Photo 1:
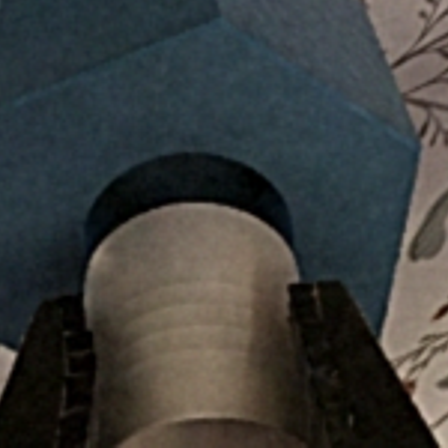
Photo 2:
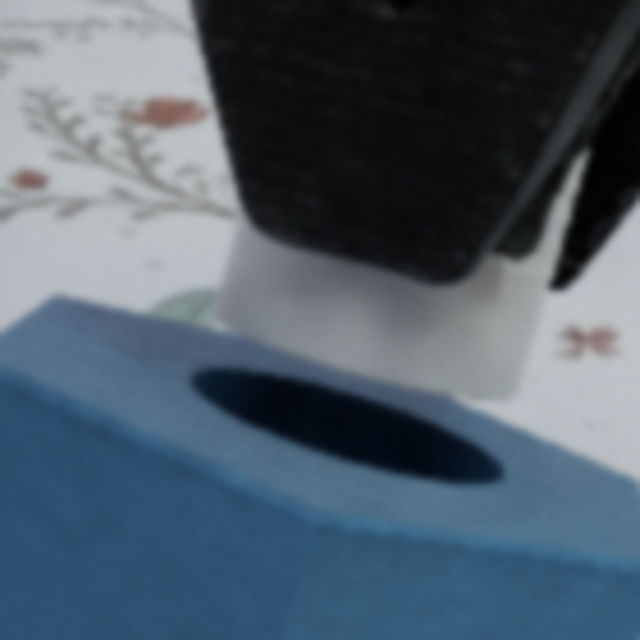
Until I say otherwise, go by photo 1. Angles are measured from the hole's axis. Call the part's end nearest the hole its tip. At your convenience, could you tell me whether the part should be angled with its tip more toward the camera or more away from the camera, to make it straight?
Away
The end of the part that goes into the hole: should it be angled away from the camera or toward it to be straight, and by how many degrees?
Away from the camera, 4°
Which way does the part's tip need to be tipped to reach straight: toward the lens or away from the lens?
Away from the lens, by 4°.
